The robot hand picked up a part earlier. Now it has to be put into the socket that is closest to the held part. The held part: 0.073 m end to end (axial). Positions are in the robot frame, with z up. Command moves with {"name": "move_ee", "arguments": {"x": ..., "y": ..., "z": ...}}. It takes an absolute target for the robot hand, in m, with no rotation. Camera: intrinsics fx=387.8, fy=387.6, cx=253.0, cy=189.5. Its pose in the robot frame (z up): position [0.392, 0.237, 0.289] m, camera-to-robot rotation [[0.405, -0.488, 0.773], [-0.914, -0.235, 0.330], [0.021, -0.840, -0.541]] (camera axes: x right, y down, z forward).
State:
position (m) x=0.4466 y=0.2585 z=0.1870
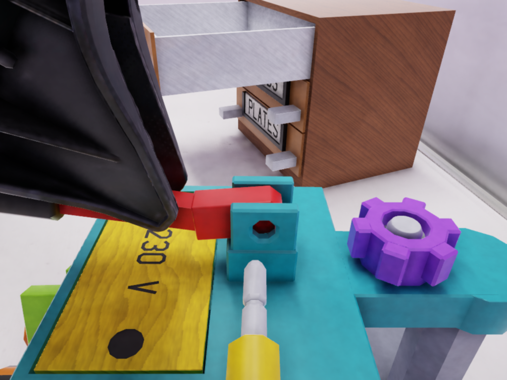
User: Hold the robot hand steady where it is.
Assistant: {"name": "move_ee", "arguments": {"x": 0.4466, "y": 0.2585, "z": 0.1870}}

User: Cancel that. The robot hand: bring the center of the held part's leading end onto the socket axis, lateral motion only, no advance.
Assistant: {"name": "move_ee", "arguments": {"x": 0.4481, "y": 0.2550, "z": 0.1864}}
